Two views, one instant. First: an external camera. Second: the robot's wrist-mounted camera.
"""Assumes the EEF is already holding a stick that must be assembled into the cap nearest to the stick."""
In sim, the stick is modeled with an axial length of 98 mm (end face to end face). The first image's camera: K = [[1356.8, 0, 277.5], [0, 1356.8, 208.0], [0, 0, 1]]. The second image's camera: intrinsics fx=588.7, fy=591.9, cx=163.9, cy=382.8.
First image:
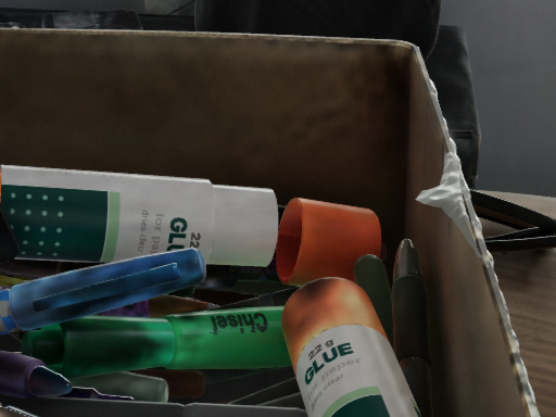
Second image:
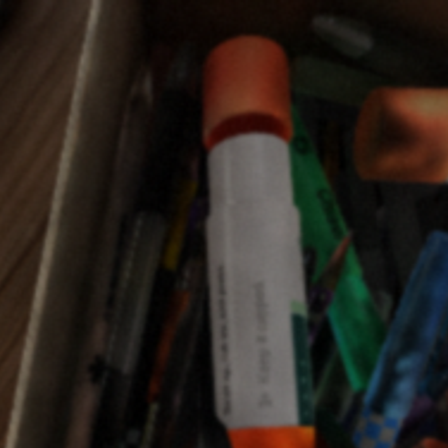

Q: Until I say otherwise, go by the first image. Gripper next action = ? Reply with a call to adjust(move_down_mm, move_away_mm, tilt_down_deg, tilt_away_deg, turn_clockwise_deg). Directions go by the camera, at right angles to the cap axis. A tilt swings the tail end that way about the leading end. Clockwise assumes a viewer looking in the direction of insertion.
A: adjust(3.0, 0.8, -4, 0, 0)
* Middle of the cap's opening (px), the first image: [288, 240]
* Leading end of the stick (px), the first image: [267, 227]
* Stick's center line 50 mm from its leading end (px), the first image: [100, 217]
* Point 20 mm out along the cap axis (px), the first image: [225, 231]
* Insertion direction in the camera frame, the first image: [0.95, 0.14, 0.28]
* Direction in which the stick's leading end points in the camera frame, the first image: [0.96, 0.06, 0.28]
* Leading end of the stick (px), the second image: [248, 155]
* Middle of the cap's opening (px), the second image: [247, 139]
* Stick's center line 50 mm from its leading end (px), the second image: [258, 323]
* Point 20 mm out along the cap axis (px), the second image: [250, 200]
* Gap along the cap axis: 7.5 mm
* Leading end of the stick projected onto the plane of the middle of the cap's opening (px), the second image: [247, 132]
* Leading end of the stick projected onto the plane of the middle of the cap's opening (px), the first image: [291, 230]
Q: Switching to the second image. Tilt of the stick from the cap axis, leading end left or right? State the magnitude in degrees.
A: Left, 1°
